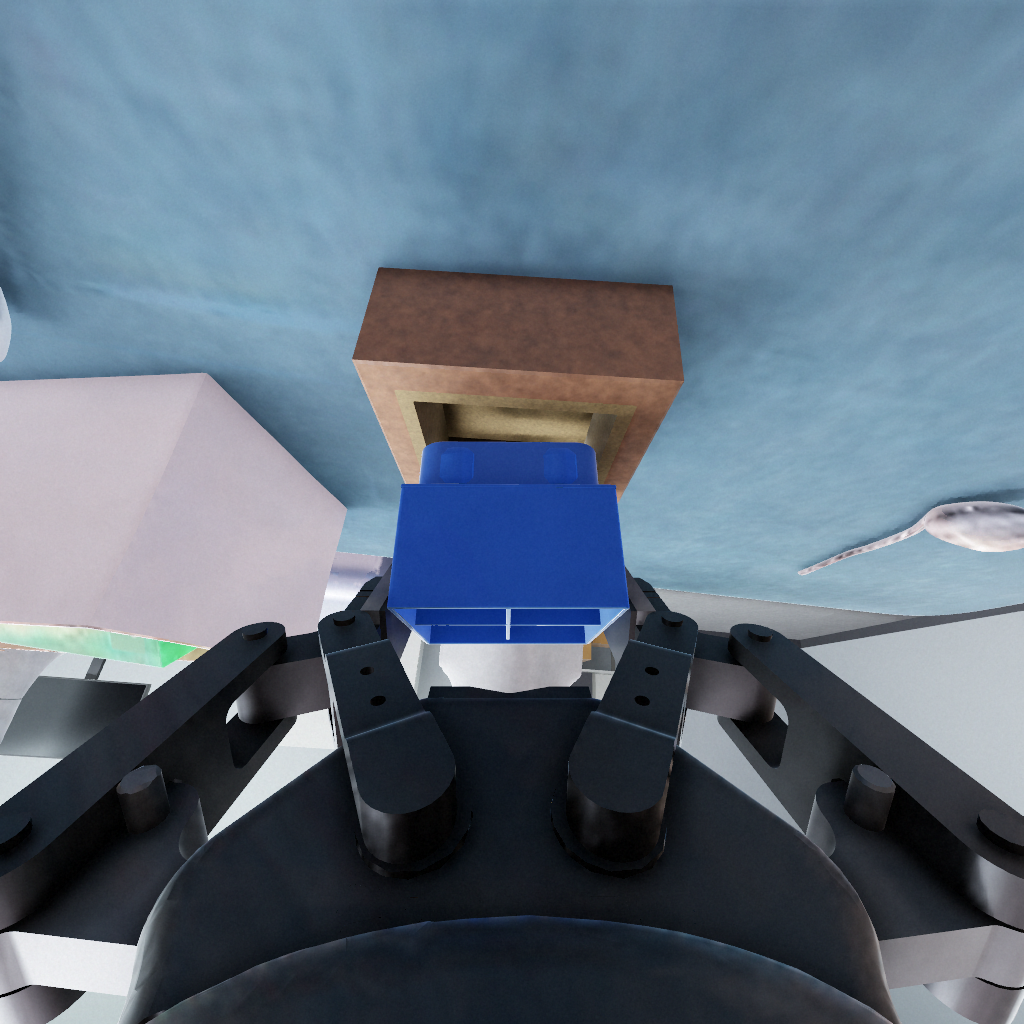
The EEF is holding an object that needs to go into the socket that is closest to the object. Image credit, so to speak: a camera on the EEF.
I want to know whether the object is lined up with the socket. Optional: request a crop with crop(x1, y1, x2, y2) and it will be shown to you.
crop(300, 210, 770, 680)
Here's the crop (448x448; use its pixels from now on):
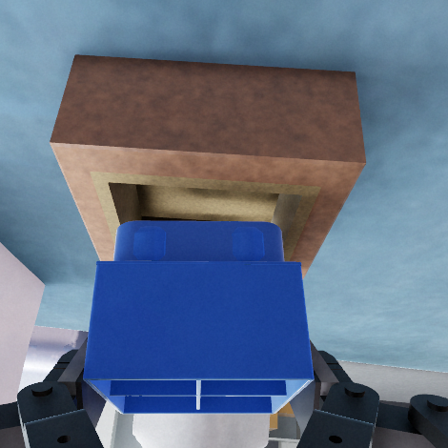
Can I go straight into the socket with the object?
No. Swing the object's back end 4° to the left, pivoting on its leading end. Move the object 4.2 mm further from the camera. Then guide it straight in.
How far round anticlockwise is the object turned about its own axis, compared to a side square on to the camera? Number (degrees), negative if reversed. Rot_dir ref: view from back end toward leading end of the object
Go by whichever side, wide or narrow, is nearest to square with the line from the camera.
0
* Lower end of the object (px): (198, 261)
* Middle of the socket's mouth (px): (202, 239)
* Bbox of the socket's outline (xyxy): [107, 182, 302, 280]
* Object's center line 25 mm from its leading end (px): (198, 320)
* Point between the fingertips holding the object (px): (198, 362)
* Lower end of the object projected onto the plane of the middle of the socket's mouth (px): (201, 234)
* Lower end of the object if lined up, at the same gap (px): (200, 266)
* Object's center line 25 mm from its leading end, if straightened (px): (194, 320)
